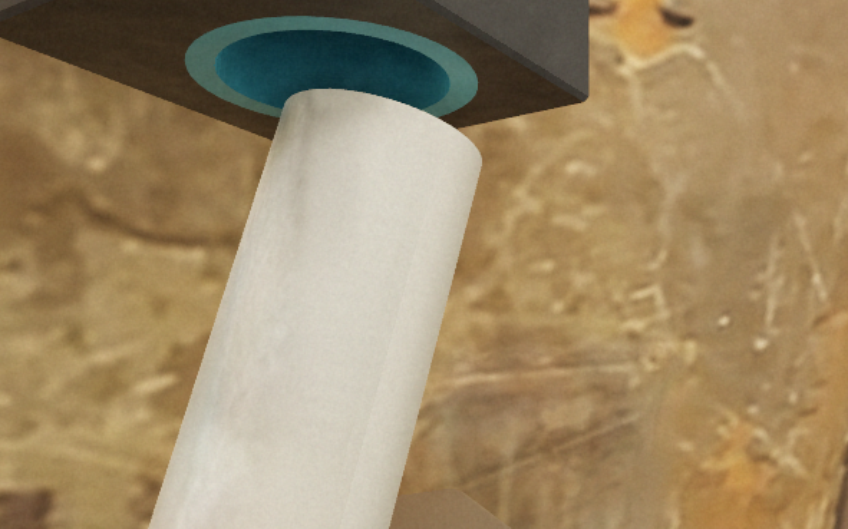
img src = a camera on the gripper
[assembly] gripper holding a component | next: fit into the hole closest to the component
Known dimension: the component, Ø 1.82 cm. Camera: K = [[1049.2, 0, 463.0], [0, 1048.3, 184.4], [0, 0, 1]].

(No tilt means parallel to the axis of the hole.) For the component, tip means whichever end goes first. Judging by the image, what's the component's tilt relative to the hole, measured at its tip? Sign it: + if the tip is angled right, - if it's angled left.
12°
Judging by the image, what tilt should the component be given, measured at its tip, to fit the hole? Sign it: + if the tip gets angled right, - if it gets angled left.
-12°
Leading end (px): (384, 134)
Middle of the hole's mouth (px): (334, 78)
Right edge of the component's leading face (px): (483, 161)
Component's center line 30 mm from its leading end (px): (286, 473)
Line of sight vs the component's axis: 71°
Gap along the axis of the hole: 4.9 mm
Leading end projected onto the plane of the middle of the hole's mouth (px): (387, 83)
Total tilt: 12°
